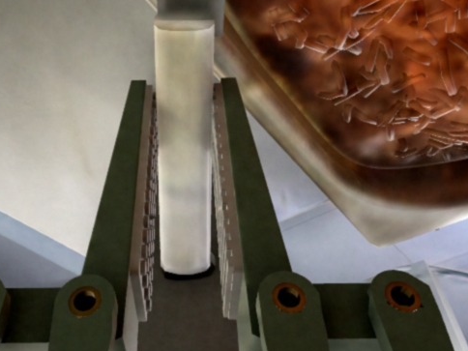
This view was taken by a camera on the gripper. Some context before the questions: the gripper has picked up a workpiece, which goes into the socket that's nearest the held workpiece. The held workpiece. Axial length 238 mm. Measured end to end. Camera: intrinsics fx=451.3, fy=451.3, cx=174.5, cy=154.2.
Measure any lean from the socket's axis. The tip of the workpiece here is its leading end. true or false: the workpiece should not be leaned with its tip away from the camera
false
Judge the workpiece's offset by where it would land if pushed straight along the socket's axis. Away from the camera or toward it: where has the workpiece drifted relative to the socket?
Toward it
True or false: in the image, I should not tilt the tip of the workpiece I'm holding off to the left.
True
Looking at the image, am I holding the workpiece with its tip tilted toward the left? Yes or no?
Yes
